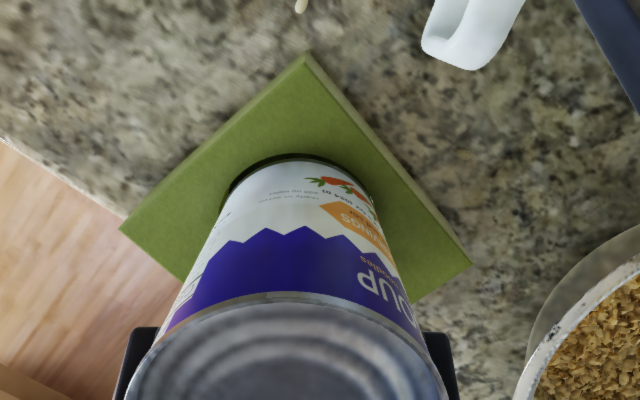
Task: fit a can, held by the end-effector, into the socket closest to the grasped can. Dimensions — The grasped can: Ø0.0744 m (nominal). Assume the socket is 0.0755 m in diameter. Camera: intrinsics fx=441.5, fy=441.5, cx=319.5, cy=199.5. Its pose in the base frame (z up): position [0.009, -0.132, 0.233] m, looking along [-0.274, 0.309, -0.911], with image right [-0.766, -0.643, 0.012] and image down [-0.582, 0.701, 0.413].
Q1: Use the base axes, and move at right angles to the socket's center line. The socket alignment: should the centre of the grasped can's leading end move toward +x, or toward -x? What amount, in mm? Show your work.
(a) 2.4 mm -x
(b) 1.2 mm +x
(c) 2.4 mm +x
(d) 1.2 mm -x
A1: Move to the right ≈ -1.0 mm, along [-0.81, -0.58, 0.00]
Move away from the viewer ≈ -0.7 mm, along [-0.58, 0.81, 0.00]
x: -1.0 × -0.81 + -0.7 × -0.58 = 1.2 mm
=> b
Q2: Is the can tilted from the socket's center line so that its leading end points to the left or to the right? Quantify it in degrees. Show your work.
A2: Leading end at (299, 236)
50 mm back along its center line: (296, 294)
If it were straight, that would be at (295, 303)
The difference has a component of 0.4 px to the right
At about 2.79 px/mm, that's 0.4 / 2.79 = 0.1 mm
Its back end leans asin(0.1 / 50) = 0° that way
=> 0°
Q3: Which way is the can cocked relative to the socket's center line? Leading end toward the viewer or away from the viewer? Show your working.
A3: If it were straight, the can would be seen about 29° from end-on
It's seen about 24° from end-on
Its back end leans 29 - 24 = 5° toward the viewer, so its leading end points away from the viewer
=> Away
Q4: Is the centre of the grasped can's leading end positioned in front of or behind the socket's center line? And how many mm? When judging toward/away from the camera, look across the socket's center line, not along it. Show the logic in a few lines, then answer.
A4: Leading end at (299, 236), socket at (297, 229)
Gap along the axis ≈ 5.5 mm
Pushed straight in, it lands at (299, 230)
Its miss has a component of 1.3 px away from the viewer
Scale that way ≈ 1.86 px/mm
Offset = 1.3 / 1.86 = 0.7 mm
=> 0.7 mm behind
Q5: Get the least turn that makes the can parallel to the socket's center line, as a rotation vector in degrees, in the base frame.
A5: [-4, -3, 0]
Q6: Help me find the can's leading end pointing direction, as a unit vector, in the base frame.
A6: [-0.05, 0.07, -1.00]
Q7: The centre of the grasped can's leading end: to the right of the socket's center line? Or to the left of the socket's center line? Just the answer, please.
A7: Right
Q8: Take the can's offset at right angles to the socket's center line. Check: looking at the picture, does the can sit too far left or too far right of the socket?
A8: Too far right
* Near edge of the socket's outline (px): (302, 153)
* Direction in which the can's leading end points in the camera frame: [-0.02, -0.34, 0.94]
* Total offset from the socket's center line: 1.3 mm
